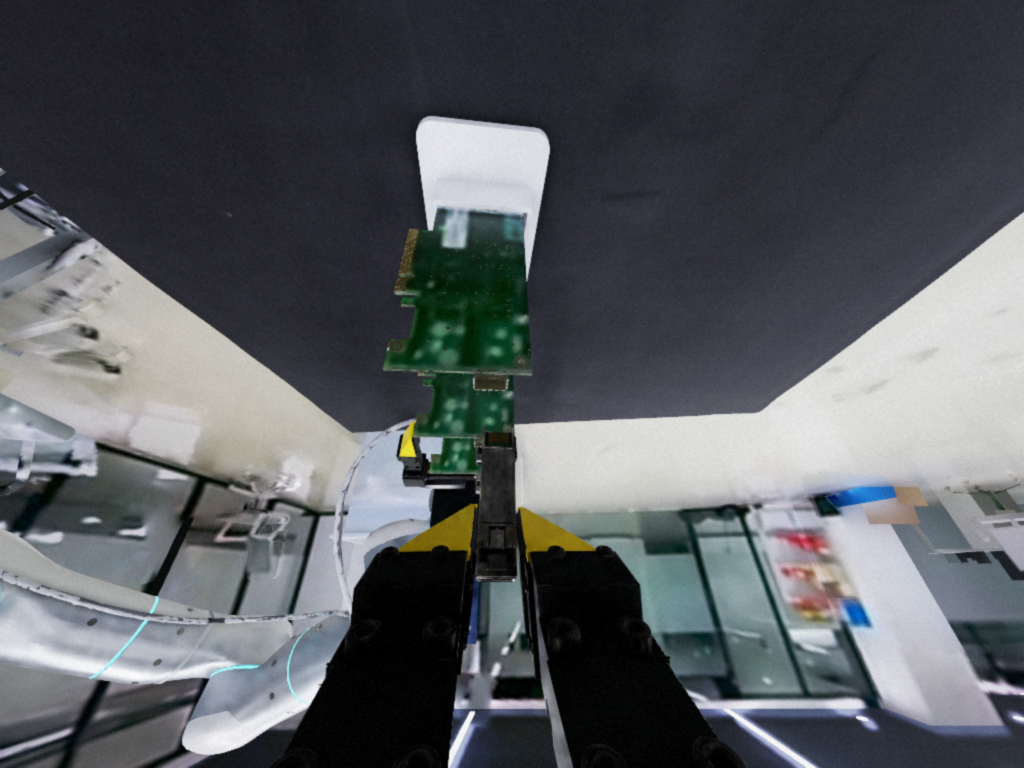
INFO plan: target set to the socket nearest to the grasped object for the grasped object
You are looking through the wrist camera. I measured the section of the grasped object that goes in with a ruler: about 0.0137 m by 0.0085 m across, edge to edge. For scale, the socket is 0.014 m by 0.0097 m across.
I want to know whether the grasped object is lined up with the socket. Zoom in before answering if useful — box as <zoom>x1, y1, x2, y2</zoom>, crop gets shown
<zoom>380, 350, 590, 560</zoom>
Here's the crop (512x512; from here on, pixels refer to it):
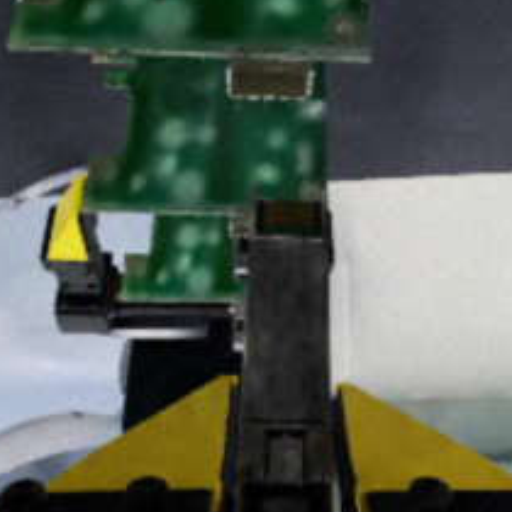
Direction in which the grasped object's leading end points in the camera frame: [-0.01, -0.80, 0.60]
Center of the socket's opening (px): (269,83)
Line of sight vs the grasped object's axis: 61°
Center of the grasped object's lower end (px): (289,195)
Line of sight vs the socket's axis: 59°
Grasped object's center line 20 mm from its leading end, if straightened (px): (288,306)
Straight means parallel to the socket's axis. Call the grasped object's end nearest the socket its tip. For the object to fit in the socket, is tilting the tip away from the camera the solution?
No
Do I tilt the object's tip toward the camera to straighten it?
Yes.
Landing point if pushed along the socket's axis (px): (289,110)
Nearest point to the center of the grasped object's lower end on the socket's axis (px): (267,172)
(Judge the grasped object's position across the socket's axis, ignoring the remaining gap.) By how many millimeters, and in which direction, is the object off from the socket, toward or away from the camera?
9.9 mm away from the camera
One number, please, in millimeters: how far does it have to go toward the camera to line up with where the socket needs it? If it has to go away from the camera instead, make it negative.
+9.9 mm
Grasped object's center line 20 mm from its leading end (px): (287,302)
